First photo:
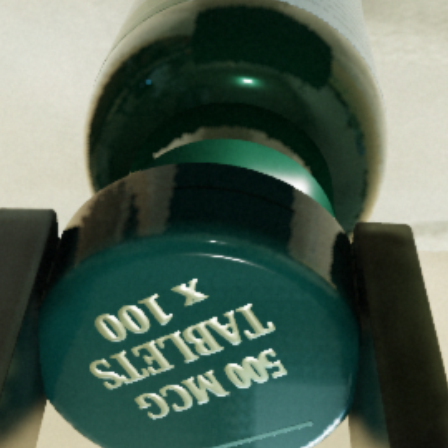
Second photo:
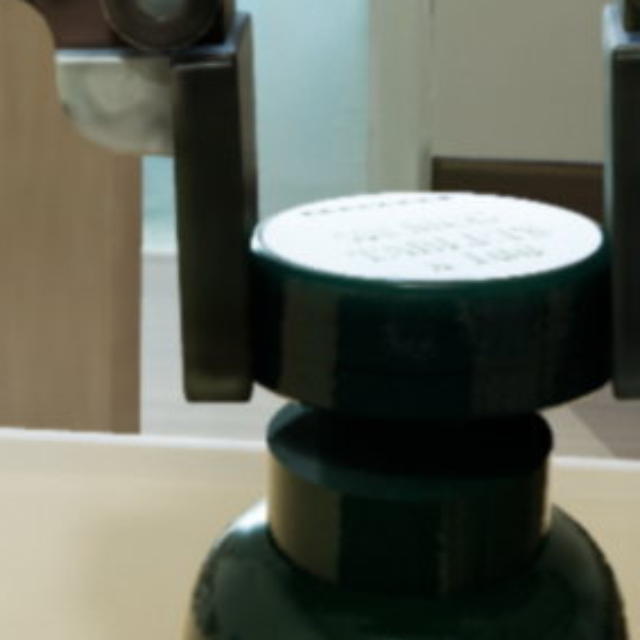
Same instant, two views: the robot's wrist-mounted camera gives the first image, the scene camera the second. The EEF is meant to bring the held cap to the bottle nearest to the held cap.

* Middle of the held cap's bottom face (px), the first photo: (207, 284)
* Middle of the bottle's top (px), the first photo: (225, 237)
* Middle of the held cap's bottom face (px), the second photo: (428, 364)
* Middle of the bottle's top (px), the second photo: (408, 435)
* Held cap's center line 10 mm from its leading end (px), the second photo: (429, 273)
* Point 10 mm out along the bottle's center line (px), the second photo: (410, 350)
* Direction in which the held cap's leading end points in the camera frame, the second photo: [0.02, 0.95, 0.33]
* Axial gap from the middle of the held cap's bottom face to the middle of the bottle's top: 7.3 mm
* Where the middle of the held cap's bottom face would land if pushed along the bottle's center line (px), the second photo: (426, 426)
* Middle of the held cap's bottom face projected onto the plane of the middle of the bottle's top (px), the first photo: (211, 251)
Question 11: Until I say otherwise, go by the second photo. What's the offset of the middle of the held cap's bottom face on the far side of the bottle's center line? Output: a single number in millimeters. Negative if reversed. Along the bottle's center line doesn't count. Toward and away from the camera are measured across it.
+2.4
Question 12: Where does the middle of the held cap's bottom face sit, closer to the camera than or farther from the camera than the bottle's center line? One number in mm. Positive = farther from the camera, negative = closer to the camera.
+2.4
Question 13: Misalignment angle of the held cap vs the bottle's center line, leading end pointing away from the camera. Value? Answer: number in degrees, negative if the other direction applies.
-7
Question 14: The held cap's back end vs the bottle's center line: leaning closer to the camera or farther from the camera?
Farther
